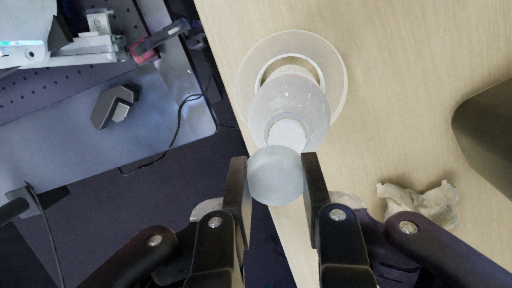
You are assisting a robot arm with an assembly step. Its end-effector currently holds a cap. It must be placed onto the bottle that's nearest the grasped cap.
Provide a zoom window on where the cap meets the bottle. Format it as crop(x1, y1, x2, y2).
crop(220, 90, 350, 220)
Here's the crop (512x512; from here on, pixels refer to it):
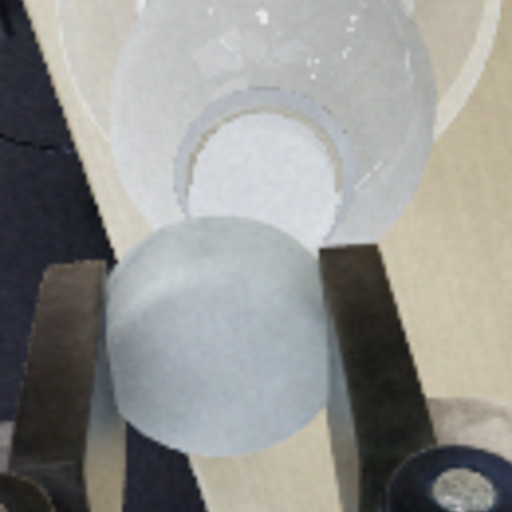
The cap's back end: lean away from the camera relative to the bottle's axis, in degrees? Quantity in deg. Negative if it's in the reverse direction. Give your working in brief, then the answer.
If it were straight, the cap would be seen about 25° from end-on
It's seen about 36° from end-on
Its back end leans 36 - 25 = 11° away from the camera, so its leading end points toward the camera
So: 11
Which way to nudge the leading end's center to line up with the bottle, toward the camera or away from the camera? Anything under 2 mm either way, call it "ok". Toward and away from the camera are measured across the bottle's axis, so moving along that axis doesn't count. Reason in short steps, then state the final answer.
Leading end at [217, 312], bottle at [262, 200]
Gap along the axis ≈ 34.2 mm
Pushed straight on, it lands at [232, 216]
Its miss has a component of 19.4 px away from the camera
Scale that way ≈ 6.23 px/mm
Offset = 19.4 / 6.23 = 3.1 mm
So: Toward
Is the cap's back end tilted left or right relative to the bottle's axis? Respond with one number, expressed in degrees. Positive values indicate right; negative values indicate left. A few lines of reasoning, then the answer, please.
Leading end at [217, 312]
10 mm back along its center line: [219, 364]
If it were straight, that would be at [211, 350]
The difference has a component of 9.5 px right
At about 8.82 px/mm, that's 9.5 / 8.82 = 1.1 mm
Its back end leans asin(1.1 / 10) = 6° that way, so its leading end points left
So: 6
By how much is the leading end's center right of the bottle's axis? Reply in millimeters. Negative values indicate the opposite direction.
-4.1
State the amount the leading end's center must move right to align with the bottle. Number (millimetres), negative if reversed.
4.1
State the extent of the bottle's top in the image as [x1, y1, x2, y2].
[189, 129, 336, 268]
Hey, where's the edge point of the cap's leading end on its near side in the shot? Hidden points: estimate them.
[230, 214]
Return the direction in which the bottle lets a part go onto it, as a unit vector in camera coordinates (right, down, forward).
[0.13, -0.34, 0.93]
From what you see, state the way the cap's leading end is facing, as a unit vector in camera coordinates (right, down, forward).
[0.04, -0.51, 0.86]
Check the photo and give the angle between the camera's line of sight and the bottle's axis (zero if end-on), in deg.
19°
